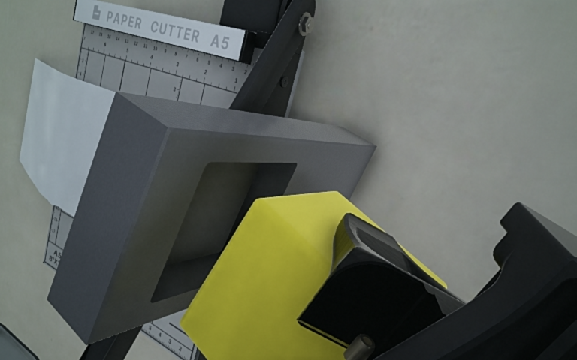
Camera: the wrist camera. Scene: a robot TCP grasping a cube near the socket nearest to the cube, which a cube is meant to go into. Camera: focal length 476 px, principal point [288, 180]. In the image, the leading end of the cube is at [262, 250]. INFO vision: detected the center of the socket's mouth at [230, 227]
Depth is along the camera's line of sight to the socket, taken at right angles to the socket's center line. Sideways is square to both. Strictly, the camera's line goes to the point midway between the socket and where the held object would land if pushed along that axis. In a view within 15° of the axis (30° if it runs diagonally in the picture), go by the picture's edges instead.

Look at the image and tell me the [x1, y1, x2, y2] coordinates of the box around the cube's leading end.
[175, 189, 335, 323]
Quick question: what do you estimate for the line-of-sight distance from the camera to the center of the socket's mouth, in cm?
20.2 cm
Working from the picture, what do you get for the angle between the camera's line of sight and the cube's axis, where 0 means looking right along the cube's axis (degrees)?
69.8
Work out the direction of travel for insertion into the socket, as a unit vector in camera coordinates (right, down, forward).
[-0.75, -0.49, 0.45]
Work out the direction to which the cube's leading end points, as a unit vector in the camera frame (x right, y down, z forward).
[-0.69, -0.61, 0.40]
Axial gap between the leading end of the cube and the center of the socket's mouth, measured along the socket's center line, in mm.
18.1 mm
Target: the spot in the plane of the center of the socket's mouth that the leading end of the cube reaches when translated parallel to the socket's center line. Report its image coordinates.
[231, 226]
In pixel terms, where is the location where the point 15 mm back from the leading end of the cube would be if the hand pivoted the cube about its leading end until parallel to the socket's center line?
[290, 272]
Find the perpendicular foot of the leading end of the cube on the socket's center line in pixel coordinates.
[261, 251]
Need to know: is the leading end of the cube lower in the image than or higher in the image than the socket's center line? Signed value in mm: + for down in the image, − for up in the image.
-0.4
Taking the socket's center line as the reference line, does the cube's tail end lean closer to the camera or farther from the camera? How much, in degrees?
3.8° farther
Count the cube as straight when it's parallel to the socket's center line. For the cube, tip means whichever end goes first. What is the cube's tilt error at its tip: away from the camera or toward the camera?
The tip is off by 3.8° toward the camera.
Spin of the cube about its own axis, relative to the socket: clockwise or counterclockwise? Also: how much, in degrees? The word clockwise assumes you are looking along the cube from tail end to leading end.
0.4° clockwise
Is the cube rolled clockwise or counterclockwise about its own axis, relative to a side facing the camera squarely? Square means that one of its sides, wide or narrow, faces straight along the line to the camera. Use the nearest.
counterclockwise
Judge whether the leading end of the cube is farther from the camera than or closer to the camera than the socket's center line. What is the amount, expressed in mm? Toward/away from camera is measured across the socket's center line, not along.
0.4 mm farther
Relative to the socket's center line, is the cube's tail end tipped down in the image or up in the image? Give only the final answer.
down
